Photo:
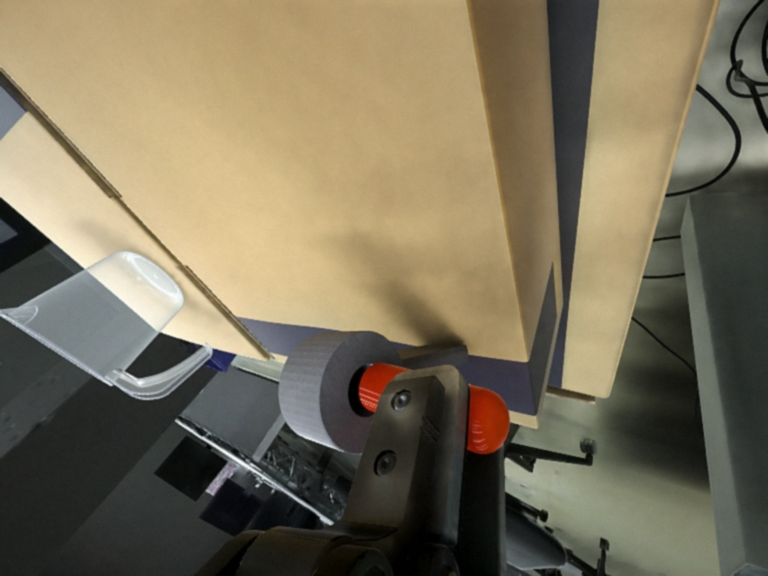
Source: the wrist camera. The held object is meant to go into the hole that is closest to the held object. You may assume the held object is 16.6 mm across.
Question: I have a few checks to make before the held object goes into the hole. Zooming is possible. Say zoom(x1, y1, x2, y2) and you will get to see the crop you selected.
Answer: zoom(290, 240, 570, 520)
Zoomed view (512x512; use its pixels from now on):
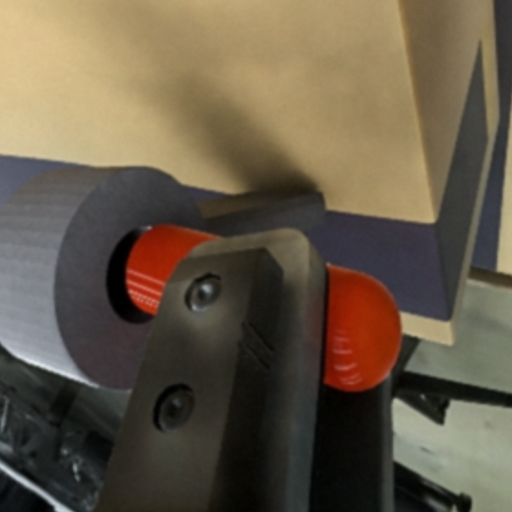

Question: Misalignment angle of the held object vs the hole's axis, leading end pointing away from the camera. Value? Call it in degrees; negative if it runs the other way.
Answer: 3

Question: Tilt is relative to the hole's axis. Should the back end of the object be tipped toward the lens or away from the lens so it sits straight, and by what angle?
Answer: Away from the lens, 3°

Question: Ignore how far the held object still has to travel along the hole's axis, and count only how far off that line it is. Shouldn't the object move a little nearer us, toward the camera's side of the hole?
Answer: Yes

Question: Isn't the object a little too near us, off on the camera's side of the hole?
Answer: No

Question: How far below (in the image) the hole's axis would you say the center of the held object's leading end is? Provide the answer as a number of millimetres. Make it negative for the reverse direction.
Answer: -1.8

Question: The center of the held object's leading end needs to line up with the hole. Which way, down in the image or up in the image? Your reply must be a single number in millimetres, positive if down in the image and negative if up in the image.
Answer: 1.8

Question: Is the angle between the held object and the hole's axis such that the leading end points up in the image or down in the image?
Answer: Up

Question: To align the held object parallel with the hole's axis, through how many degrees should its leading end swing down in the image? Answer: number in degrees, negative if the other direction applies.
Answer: 7

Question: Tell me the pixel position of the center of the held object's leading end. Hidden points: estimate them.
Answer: [159, 267]

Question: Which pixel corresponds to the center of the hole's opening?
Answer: [142, 274]

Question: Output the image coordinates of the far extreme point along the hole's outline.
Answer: [174, 278]

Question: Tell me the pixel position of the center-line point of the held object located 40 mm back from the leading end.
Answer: [337, 325]

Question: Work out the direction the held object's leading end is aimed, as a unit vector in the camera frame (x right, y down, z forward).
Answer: [-0.66, 0.01, 0.75]

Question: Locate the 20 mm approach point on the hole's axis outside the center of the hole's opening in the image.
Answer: [222, 286]

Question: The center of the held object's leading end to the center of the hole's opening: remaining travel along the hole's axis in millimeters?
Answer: 2.7 mm

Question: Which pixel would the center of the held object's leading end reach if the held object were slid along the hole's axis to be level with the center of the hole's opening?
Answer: [149, 265]
